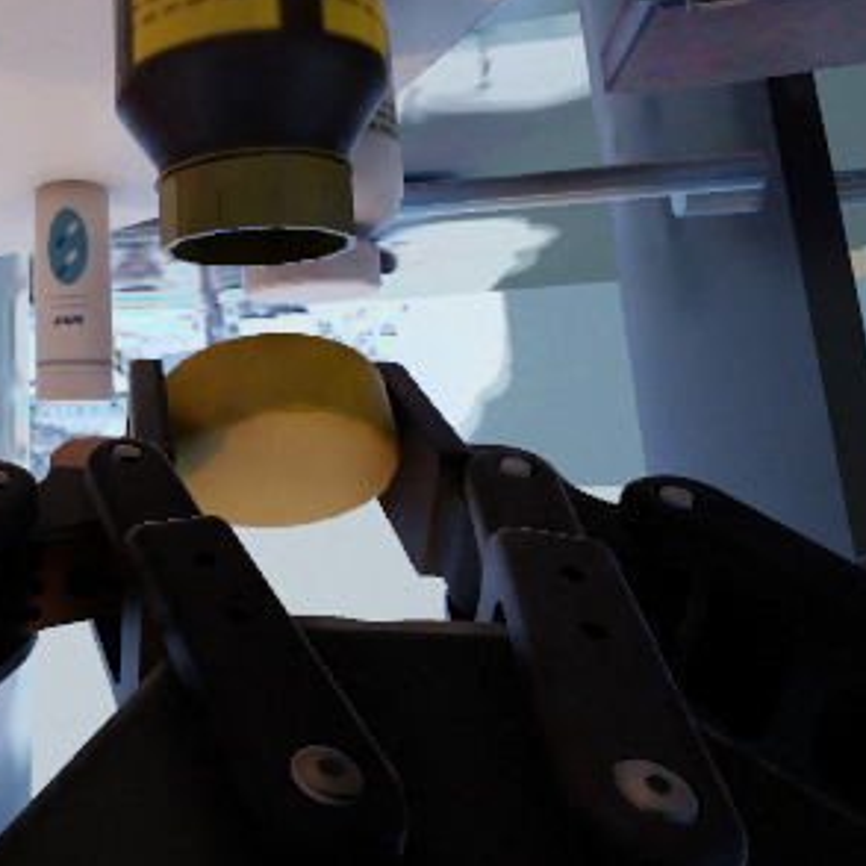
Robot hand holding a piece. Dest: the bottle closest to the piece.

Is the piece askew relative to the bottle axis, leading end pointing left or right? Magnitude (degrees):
left, 3.7°
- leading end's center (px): [266, 397]
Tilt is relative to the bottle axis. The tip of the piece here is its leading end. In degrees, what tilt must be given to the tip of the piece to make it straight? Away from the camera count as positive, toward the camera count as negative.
-31.4°
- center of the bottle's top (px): [256, 250]
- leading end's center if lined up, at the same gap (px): [265, 396]
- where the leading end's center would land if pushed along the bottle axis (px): [257, 254]
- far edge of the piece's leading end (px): [273, 455]
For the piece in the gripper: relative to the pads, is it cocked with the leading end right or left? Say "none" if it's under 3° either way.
none
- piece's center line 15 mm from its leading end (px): [276, 469]
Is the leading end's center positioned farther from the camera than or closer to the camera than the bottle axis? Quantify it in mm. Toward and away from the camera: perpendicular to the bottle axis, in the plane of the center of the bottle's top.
Can't tell exactly from this view: somewhere between 3.0 mm closer and 9.0 mm farther. I'd look again from closer, or from another side.
